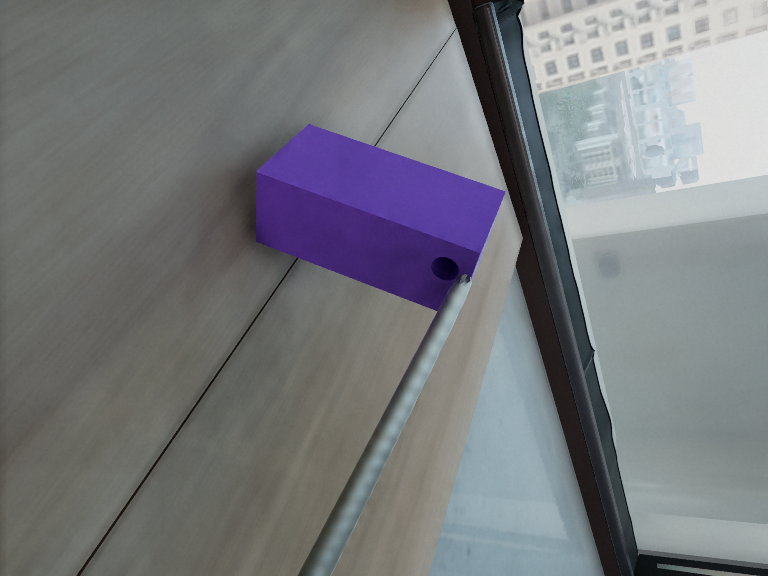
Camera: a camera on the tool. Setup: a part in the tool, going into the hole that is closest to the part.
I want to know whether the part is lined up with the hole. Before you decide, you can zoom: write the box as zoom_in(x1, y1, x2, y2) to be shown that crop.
zoom_in(390, 230, 510, 350)
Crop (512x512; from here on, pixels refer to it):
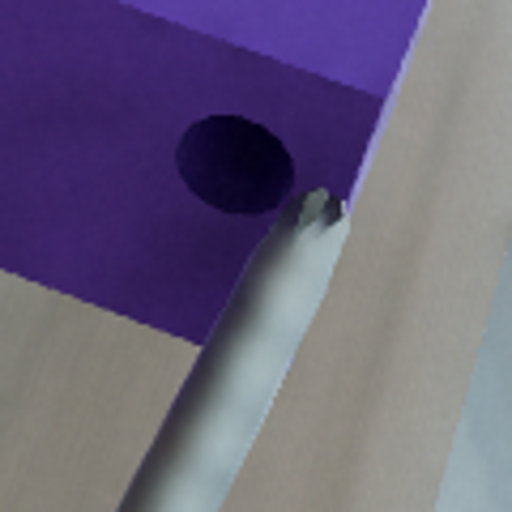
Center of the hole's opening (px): (234, 165)
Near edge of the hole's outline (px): (253, 120)
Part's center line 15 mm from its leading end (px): (250, 345)
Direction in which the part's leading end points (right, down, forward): [0.41, -0.61, 0.68]
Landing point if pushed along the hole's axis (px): (339, 166)
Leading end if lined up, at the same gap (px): (220, 196)

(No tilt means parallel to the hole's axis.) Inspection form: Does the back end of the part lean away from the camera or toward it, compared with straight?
The back end leans 2.5° away from the camera.

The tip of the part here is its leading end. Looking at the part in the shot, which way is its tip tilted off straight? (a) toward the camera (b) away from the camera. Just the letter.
a

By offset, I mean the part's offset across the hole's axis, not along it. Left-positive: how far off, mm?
-6.4 mm

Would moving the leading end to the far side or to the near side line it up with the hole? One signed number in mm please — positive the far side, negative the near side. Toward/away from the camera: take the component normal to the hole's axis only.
3.5

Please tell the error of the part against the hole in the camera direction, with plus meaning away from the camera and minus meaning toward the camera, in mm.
-3.5 mm
